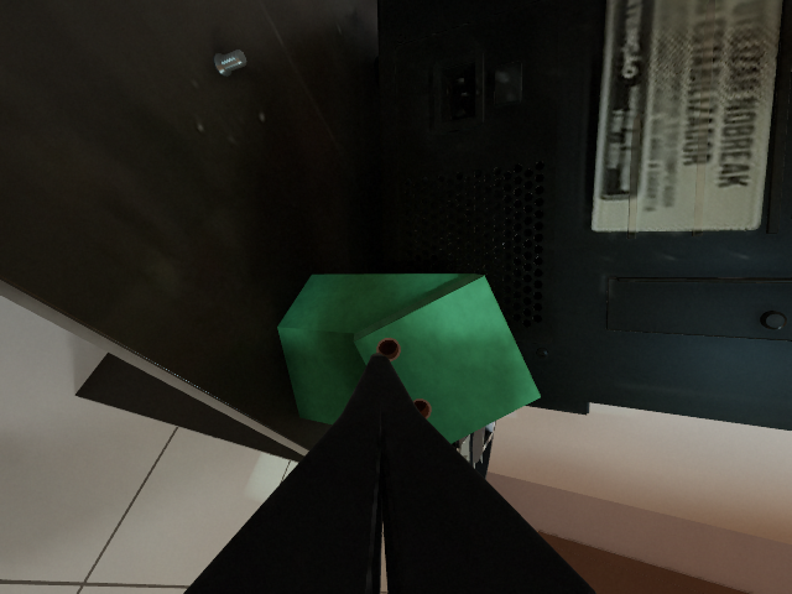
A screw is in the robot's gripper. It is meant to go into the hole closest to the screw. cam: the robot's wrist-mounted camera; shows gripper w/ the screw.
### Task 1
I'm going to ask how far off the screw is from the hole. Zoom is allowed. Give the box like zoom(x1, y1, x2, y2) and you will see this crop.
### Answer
zoom(300, 290, 430, 420)
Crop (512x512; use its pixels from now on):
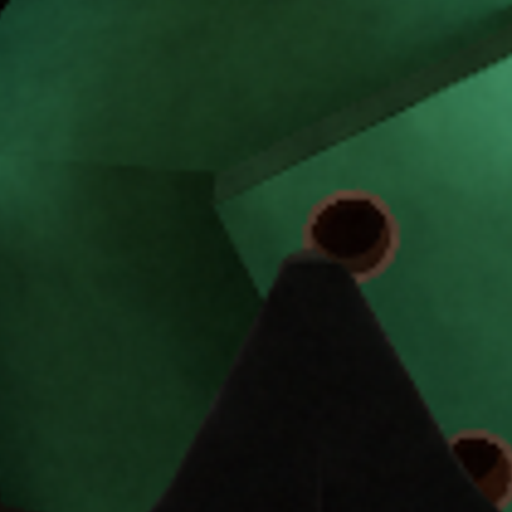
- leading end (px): (306,270)
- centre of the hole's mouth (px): (351,237)
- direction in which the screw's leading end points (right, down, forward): [-0.05, -0.40, 0.91]
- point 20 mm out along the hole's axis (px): (367,305)
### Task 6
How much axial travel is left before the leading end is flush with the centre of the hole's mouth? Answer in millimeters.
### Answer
Unclear from nearly end-on: about 0 to 8 mm. A side view would settle it.
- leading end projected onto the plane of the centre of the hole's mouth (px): (305,262)
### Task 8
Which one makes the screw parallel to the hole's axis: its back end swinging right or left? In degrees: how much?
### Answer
Unclear from this view: probably between 30.0 degrees left and 52.0 degrees right. A closer look or another angle would help.
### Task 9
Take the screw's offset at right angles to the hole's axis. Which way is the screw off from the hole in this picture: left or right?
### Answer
left
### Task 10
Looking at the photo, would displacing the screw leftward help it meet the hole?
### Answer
No
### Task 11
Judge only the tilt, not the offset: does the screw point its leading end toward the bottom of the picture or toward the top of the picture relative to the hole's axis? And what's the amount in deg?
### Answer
Hard to tell from this view: somewhere between 27.0 degrees up and 55.0 degrees down. A closer look or another angle would help.
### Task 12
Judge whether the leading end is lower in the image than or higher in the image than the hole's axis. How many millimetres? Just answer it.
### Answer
lower, 2 mm
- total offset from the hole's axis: 4 mm
